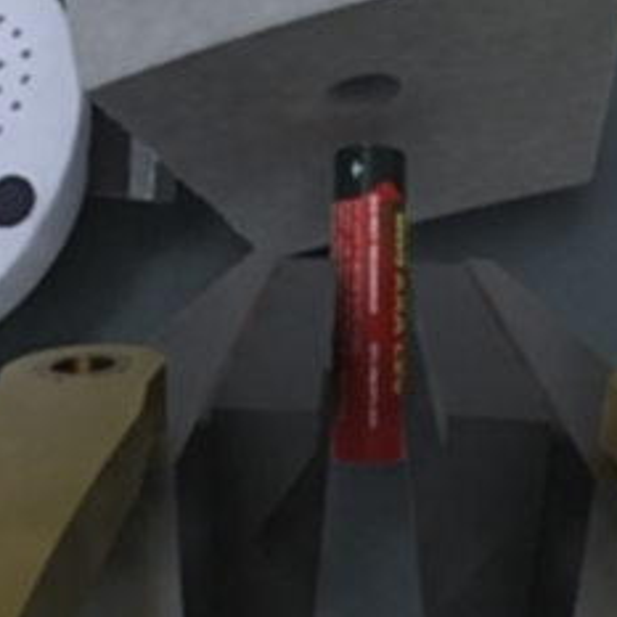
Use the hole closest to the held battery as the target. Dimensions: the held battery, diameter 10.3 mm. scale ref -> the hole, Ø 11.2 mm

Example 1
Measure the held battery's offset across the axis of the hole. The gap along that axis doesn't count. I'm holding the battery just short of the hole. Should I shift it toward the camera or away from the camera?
I should shift it toward the camera.
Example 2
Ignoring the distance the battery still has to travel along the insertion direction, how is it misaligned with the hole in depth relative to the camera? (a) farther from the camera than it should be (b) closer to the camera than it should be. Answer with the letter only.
a
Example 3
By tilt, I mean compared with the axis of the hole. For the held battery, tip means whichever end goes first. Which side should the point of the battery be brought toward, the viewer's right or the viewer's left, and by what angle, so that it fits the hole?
The viewer's left, 14°
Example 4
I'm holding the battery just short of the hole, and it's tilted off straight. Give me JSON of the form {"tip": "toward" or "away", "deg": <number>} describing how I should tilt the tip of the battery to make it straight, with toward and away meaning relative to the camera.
{"tip": "away", "deg": 9}
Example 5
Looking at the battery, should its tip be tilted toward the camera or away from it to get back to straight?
away
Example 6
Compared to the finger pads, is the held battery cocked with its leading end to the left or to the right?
left
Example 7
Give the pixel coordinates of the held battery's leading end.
[369, 145]
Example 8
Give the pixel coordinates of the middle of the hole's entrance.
[360, 94]
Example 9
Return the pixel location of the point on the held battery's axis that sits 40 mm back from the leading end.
[367, 429]
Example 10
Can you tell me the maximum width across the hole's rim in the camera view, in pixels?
85 px
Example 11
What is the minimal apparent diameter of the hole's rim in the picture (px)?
36 px
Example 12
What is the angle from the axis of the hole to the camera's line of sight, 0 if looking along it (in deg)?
64 deg
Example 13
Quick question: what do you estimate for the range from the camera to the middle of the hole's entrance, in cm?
13.0 cm
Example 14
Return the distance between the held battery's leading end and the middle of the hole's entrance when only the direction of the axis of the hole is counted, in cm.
0.43 cm
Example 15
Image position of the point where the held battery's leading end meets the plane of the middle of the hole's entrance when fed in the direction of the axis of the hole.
[362, 118]
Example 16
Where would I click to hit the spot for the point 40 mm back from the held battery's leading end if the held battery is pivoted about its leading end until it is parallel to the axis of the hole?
[437, 421]
